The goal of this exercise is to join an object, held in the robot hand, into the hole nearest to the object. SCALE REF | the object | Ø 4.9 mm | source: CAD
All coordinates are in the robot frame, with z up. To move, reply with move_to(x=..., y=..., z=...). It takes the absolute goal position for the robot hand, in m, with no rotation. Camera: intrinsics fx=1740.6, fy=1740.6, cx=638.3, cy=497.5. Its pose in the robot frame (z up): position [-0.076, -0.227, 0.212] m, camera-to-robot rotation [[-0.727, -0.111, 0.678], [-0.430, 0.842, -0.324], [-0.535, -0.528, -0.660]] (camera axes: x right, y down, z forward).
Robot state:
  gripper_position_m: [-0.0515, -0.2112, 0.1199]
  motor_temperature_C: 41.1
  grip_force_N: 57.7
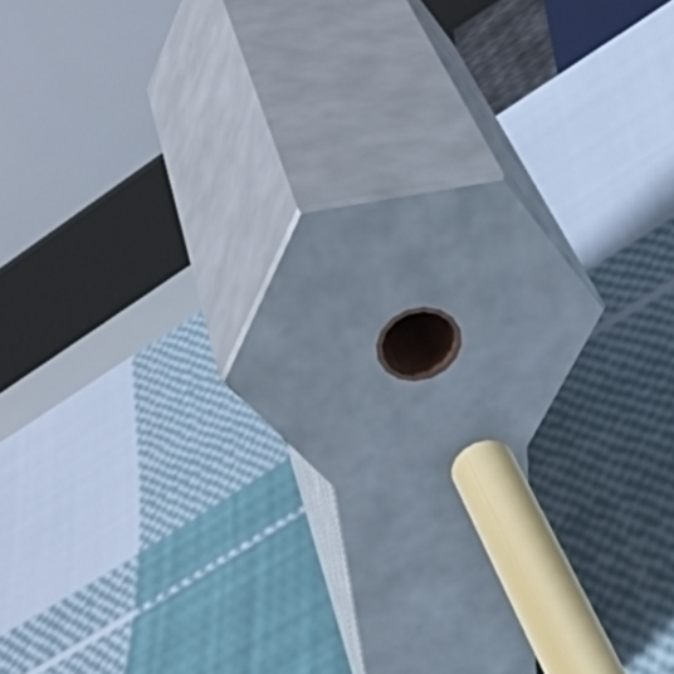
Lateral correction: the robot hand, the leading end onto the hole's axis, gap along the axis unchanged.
move_to(x=-0.0499, y=-0.2091, z=0.1152)
